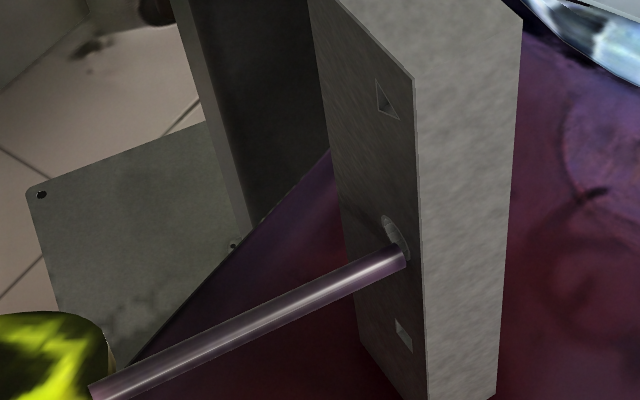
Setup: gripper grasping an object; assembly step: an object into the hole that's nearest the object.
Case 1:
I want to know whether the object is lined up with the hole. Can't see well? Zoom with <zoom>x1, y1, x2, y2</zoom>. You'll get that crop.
<zoom>330, 200, 450, 320</zoom>
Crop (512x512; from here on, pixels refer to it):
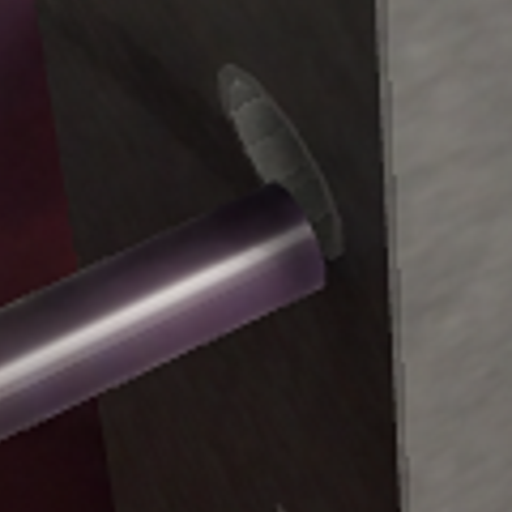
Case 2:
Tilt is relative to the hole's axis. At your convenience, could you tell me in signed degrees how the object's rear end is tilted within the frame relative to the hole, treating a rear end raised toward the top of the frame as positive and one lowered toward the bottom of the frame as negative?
+3.3°
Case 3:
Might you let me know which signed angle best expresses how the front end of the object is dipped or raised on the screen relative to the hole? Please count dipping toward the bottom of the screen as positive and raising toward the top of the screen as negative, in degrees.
+3.3°
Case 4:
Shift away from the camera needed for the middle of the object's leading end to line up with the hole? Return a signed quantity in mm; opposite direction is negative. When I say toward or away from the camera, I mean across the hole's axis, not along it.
-1.4
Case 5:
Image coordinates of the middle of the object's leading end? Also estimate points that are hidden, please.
(296, 234)
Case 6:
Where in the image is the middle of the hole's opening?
(280, 161)
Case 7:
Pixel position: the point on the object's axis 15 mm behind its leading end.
(101, 333)
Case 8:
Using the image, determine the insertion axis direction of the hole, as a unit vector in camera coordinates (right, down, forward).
[0.85, -0.48, 0.24]
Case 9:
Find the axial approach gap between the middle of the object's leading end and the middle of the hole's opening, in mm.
1.1
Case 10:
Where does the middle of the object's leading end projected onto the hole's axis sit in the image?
(266, 170)
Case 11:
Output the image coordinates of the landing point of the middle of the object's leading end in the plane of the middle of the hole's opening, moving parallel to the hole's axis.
(311, 225)
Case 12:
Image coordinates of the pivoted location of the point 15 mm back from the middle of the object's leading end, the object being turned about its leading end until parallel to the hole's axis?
(106, 346)
